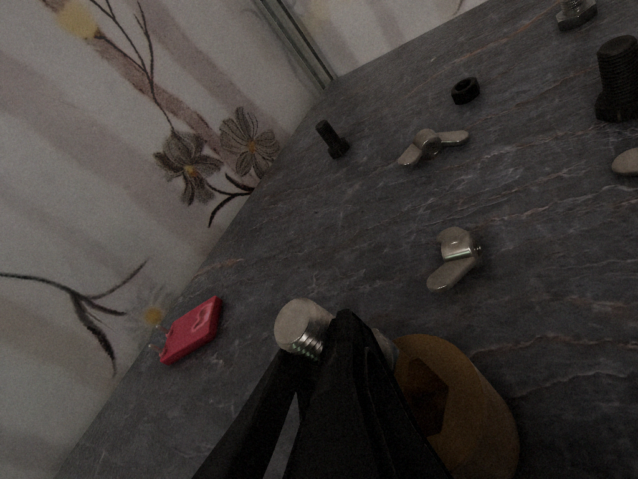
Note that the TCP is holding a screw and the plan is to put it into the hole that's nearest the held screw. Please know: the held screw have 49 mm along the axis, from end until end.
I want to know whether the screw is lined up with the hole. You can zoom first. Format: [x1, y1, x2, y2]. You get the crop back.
[210, 189, 500, 479]
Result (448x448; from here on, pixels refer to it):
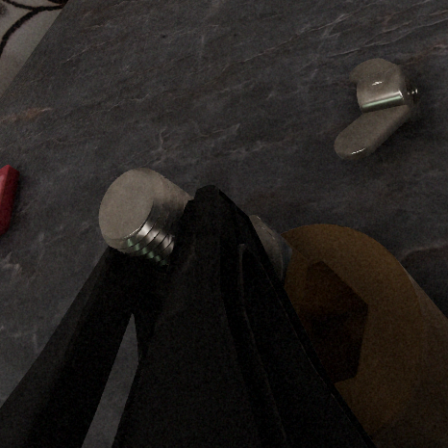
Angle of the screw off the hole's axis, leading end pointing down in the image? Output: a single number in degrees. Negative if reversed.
-4
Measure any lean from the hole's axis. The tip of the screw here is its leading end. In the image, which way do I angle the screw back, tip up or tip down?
Tip down
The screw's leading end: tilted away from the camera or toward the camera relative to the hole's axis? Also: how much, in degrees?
4° away
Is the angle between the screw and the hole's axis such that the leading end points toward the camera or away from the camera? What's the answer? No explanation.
away
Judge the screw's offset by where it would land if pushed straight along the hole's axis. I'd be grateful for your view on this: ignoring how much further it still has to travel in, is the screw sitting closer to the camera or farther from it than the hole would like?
farther
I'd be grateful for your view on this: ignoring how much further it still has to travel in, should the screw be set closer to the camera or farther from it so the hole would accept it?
closer
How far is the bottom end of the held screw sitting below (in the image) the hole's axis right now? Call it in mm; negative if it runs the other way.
0
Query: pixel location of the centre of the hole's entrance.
(307, 324)
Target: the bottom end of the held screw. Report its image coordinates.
(259, 283)
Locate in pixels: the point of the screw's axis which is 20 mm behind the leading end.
(213, 255)
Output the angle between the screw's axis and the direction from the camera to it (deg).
33
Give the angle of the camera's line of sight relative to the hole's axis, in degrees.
31
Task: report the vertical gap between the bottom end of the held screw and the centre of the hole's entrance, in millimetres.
12
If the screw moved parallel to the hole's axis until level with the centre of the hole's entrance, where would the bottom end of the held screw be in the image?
(283, 303)
